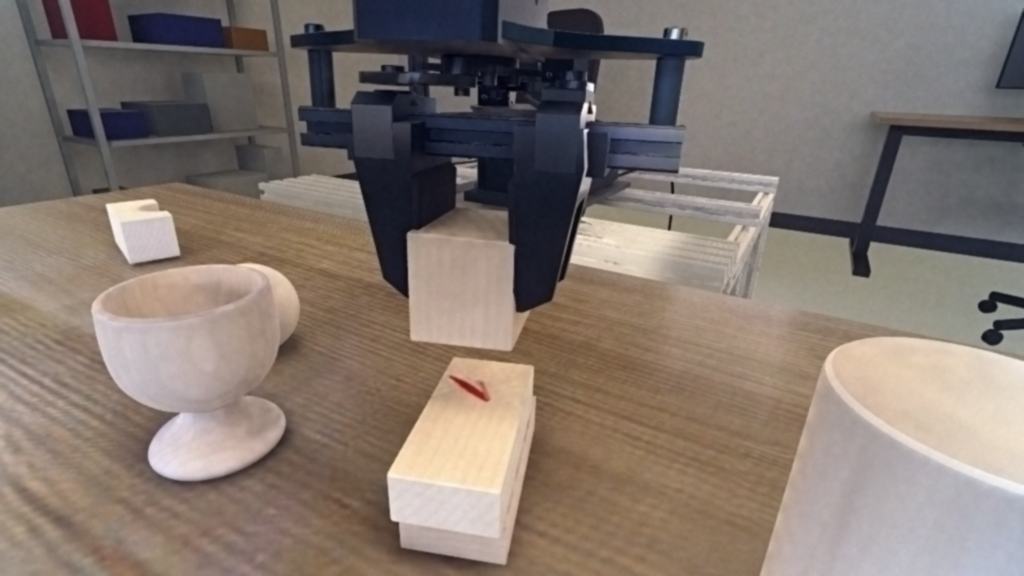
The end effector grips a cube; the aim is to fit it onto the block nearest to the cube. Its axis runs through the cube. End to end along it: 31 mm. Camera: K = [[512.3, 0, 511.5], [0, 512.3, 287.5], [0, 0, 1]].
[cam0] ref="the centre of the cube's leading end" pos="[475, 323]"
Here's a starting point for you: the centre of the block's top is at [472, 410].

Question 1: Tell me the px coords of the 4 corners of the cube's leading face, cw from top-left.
[446, 299], [532, 309], [511, 354], [409, 341]
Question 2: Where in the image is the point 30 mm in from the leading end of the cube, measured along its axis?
[474, 226]
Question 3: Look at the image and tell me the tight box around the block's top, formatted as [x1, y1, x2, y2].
[384, 355, 535, 492]
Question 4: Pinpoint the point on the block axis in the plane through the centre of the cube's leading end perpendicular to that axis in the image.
[472, 340]
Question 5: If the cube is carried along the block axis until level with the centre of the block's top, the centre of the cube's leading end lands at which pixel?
[475, 390]
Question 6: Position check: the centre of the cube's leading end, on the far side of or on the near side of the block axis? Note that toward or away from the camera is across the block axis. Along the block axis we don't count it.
far side
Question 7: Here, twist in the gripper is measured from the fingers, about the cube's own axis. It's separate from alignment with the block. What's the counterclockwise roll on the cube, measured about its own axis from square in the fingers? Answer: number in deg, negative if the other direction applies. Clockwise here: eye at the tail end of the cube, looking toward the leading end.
3
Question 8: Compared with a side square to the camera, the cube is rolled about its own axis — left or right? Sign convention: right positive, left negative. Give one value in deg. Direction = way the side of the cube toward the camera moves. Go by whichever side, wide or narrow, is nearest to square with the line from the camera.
-17
